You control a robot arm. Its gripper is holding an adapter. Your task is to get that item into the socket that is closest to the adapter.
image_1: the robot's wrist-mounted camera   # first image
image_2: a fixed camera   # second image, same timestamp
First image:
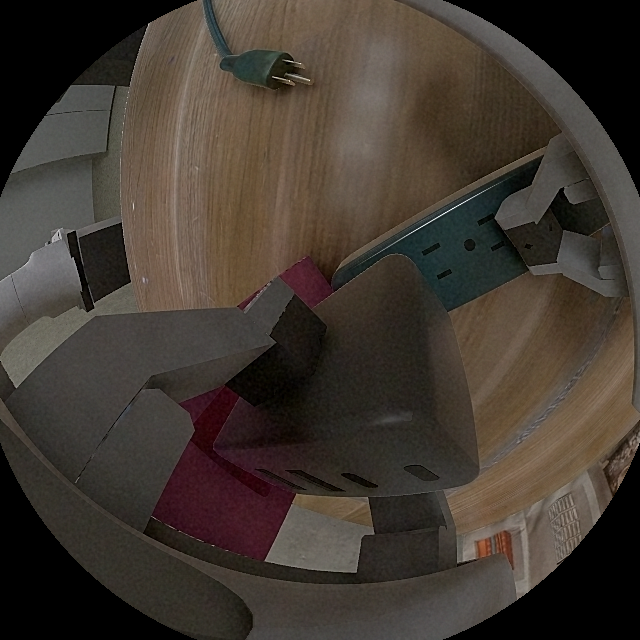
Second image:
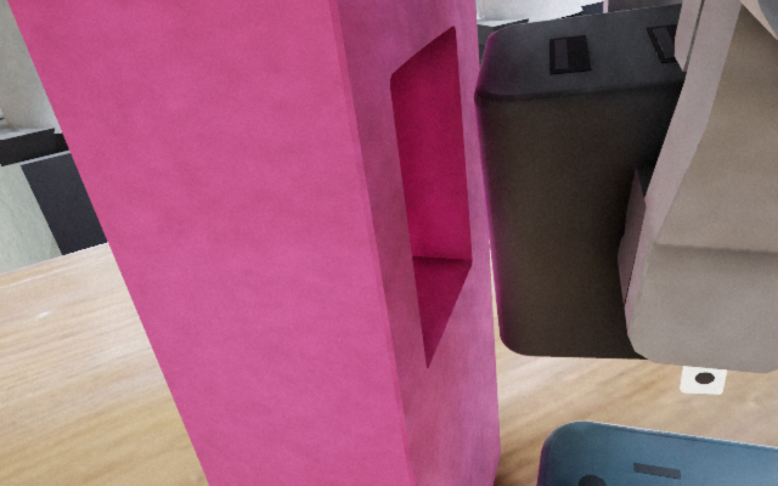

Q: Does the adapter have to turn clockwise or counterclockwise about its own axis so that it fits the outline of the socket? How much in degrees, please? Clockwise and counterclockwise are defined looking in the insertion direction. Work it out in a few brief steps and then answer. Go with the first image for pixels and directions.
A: Across its leading end, its midline runs from [245, 388] to [308, 433]
Matched to the socket, that would run from [248, 384] to [306, 437]
So it's rolled about 7° counterclockwise
So: 7° clockwise

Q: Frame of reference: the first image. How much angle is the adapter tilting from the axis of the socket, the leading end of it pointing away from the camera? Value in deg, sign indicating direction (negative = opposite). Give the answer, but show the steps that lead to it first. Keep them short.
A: Leading end at [278, 413]
50 mm back along its center line: [435, 353]
If it were straight, that would be at [445, 367]
The difference has a component of 3.4 px toward the camera
At about 0.72 px/mm, that's 3.4 / 0.72 = 4.7 mm
Its tail end leans asin(4.7 / 50) = 5° that way, so its leading end points away from the camera
So: +5
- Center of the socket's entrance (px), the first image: [263, 415]
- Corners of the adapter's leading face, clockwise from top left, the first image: [273, 341], [324, 385], [288, 492], [210, 451]
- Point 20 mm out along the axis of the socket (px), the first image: [306, 407]
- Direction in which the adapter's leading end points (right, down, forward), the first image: [-0.68, 0.46, 0.57]
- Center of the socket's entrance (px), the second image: [441, 193]
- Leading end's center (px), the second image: [492, 193]
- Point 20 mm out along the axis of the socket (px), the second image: [570, 196]
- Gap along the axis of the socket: 8.3 mm
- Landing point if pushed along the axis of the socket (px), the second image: [441, 192]
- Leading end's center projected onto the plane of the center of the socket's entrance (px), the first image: [262, 416]
